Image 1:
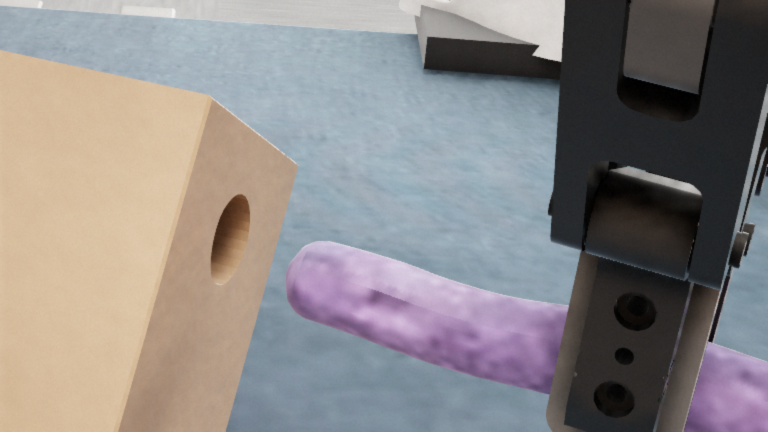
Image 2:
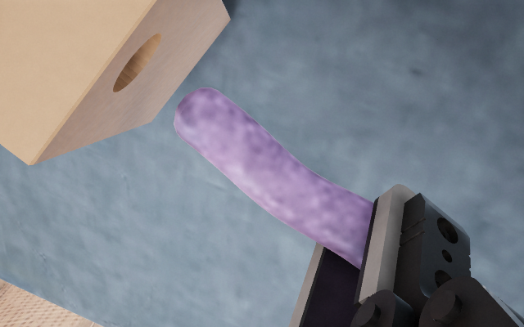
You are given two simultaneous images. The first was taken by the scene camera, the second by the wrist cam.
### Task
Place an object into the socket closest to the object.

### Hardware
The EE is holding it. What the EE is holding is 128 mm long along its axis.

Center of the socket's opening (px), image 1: (230, 240)
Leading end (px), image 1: (290, 270)
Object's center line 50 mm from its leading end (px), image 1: (552, 355)
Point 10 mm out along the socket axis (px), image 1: (280, 252)
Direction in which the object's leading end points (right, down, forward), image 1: [-0.91, -0.28, 0.29]
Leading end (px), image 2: (182, 99)
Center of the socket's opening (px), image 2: (137, 63)
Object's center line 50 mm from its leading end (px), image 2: (334, 225)
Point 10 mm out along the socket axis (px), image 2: (172, 90)
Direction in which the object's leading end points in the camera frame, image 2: [-0.76, -0.63, -0.18]
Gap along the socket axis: 13 mm
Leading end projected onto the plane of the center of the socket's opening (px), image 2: (139, 65)
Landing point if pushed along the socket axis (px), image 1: (225, 254)
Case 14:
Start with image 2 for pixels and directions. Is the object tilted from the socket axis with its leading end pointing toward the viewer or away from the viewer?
Toward
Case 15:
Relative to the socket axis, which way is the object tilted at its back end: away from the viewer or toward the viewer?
Away
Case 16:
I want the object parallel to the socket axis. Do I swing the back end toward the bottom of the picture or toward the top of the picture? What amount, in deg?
Up, 1 deg
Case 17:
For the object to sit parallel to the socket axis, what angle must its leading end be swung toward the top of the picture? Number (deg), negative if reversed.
-1
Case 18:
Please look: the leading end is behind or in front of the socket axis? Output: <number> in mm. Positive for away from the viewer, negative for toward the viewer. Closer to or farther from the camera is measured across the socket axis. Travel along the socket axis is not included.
+3
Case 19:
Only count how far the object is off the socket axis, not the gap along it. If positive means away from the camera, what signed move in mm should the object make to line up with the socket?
-3 mm
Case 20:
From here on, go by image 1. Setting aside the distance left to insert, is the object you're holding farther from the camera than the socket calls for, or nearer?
Nearer
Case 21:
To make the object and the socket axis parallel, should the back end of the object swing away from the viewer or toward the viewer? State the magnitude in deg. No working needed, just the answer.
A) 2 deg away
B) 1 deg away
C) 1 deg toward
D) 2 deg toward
A
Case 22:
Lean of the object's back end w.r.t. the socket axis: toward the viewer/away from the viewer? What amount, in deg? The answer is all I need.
Toward, 2 deg
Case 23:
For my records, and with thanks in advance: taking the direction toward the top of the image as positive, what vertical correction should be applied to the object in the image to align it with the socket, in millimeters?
+3 mm
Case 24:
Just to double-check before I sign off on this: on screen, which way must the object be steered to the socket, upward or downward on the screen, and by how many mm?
Upward, 3 mm
